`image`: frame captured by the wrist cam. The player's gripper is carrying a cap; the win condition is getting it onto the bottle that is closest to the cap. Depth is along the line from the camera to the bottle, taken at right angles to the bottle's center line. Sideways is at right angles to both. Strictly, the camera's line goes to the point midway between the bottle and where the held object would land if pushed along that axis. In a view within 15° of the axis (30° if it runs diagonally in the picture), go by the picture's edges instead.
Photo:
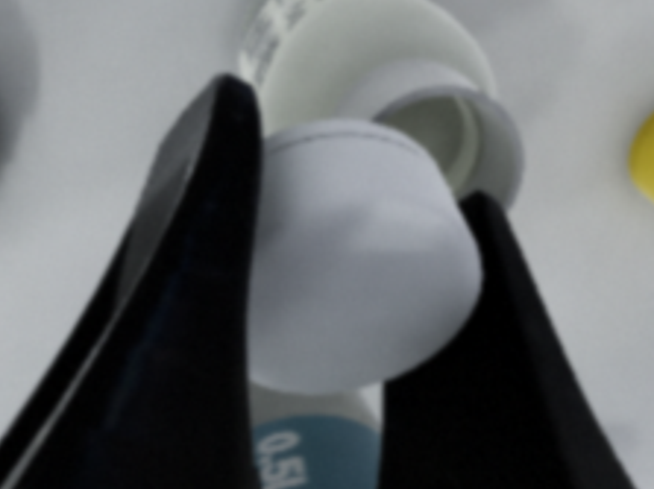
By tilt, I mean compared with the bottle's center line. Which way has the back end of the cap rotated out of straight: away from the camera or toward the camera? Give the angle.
Away from the camera, 13°
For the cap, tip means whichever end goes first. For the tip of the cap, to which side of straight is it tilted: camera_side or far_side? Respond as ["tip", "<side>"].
["tip", "camera_side"]
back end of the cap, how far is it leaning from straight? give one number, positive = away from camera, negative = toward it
+13°
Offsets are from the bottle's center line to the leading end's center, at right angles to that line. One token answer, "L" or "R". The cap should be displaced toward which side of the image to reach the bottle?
R
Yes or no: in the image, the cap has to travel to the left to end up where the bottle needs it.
No
